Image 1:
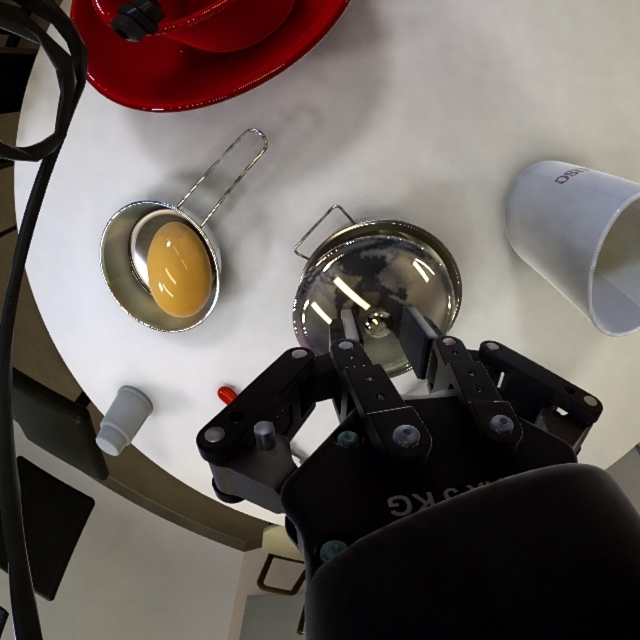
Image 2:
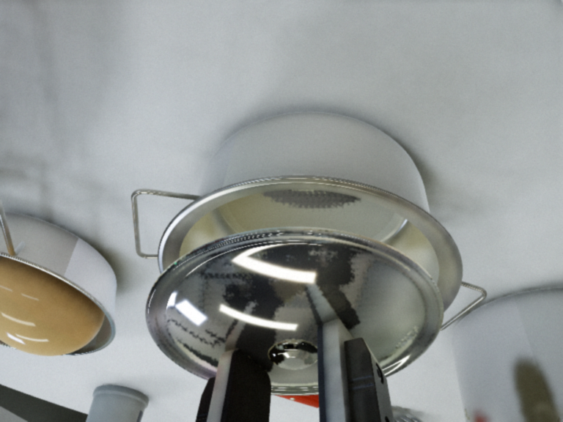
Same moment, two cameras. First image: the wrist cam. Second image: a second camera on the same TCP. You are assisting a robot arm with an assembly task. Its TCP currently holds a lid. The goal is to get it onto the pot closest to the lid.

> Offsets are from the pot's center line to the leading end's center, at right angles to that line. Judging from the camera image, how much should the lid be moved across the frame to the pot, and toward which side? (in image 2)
2.9 mm toward the right

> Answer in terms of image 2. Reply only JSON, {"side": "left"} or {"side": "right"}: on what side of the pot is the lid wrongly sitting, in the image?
{"side": "left"}

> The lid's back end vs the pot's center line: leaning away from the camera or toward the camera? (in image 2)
toward

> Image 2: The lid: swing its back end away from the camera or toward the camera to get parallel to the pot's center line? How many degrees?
4° away

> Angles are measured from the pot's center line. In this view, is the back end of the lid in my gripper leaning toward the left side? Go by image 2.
No

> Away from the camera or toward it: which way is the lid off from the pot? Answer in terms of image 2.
away

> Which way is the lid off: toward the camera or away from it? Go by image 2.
Away from the camera, 3.4 mm.
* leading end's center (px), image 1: [376, 316]
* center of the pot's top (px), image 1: [381, 301]
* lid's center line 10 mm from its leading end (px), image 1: [379, 325]
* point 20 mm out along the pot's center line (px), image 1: [385, 319]
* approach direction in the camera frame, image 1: [0.07, -0.52, 0.85]
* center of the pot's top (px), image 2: [305, 284]
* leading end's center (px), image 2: [293, 327]
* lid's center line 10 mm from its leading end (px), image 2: [294, 357]
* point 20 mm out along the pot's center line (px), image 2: [302, 340]
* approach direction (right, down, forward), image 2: [0.09, -0.73, 0.68]
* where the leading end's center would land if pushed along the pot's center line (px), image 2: [296, 289]
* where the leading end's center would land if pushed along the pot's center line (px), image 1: [374, 303]

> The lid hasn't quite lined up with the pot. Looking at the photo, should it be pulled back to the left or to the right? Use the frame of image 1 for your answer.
It should be pulled back to the right.

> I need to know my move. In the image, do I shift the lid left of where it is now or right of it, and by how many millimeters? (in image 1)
Right of it, 4.4 mm

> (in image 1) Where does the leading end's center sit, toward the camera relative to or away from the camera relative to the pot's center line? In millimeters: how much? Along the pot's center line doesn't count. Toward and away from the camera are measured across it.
0.6 mm away
